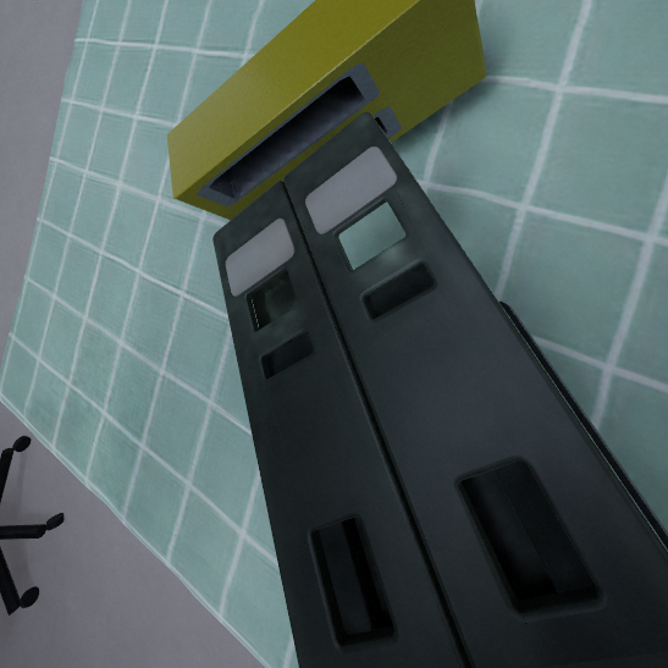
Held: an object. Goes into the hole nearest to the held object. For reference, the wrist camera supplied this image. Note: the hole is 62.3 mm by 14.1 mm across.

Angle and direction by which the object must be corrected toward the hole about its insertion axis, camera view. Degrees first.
3° clockwise
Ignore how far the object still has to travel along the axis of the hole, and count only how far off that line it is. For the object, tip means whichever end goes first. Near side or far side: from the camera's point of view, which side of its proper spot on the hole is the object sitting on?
Near side
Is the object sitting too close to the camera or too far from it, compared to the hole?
Too close
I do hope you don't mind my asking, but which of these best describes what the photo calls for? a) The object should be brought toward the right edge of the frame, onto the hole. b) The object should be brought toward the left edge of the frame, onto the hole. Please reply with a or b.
a
